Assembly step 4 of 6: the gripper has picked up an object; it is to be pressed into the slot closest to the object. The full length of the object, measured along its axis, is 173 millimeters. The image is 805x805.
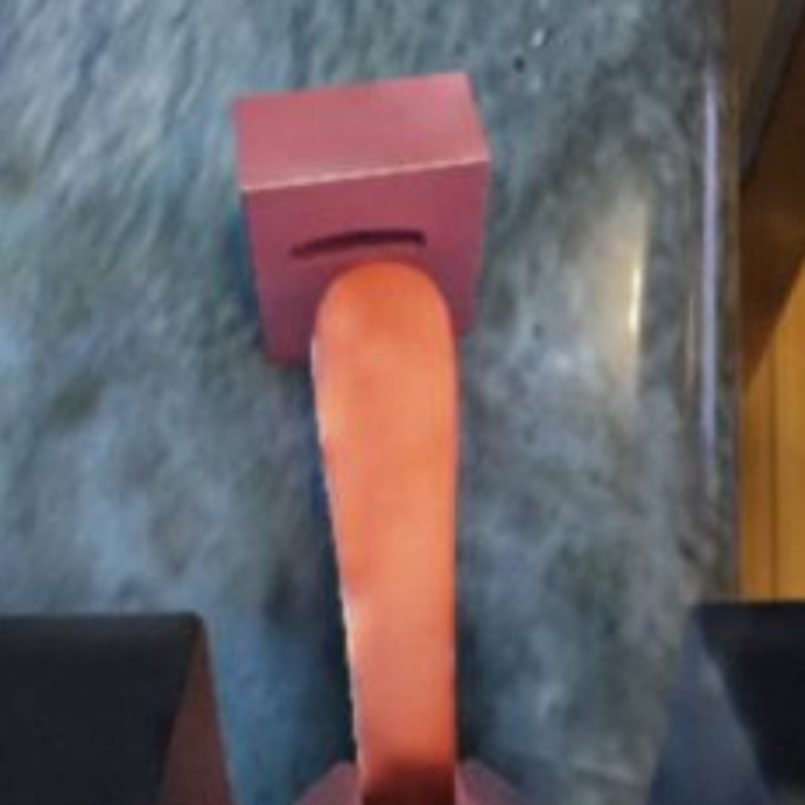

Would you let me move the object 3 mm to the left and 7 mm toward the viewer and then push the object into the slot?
No. Tilt the object's tail end 6° to the right and 6° toward the viewer, pivoting on its leading end. Then make that move, and slide it straight in.
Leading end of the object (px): (380, 267)
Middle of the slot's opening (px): (356, 246)
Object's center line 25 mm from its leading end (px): (390, 416)
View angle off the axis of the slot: 56°

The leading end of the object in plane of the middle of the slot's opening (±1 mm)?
Yes
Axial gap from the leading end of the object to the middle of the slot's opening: 0 mm
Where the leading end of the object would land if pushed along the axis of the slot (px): (380, 265)
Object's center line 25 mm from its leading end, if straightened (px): (406, 407)
